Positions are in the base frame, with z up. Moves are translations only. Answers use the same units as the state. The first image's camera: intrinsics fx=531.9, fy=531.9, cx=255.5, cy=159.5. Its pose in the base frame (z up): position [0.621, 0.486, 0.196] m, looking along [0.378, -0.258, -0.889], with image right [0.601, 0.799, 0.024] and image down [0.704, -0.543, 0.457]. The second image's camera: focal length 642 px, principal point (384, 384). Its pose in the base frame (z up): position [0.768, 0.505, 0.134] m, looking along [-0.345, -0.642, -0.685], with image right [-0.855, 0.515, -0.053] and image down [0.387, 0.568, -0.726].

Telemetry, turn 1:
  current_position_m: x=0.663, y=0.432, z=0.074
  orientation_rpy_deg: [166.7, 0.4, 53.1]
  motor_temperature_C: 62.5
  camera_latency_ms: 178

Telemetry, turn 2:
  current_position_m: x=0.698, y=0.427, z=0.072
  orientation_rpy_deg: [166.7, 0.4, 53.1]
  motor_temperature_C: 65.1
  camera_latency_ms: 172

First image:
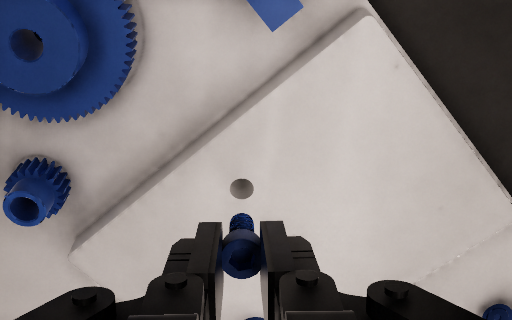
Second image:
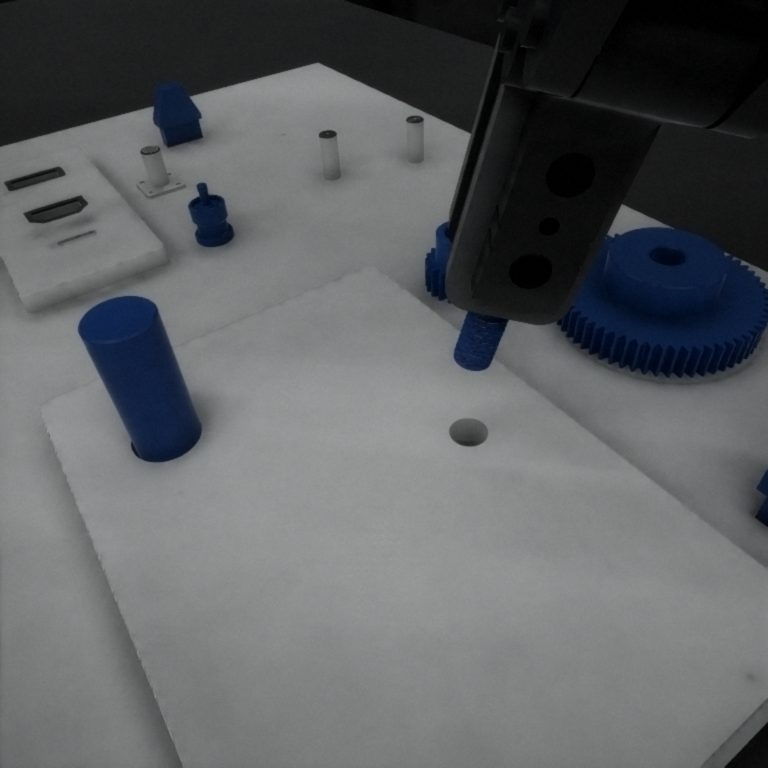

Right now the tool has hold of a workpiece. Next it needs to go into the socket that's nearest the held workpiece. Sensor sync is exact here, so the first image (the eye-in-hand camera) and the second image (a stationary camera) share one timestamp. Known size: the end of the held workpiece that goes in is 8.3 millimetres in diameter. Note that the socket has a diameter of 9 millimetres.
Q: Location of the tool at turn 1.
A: x=0.663, y=0.432, z=0.074
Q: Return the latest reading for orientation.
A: [166.7, 0.4, 53.1]
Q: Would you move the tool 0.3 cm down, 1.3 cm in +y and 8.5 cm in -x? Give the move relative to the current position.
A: x=-0.085, y=0.013, z=-0.003
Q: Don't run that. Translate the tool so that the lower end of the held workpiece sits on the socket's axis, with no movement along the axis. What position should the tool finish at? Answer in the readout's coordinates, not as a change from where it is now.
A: x=0.698, y=0.427, z=0.072
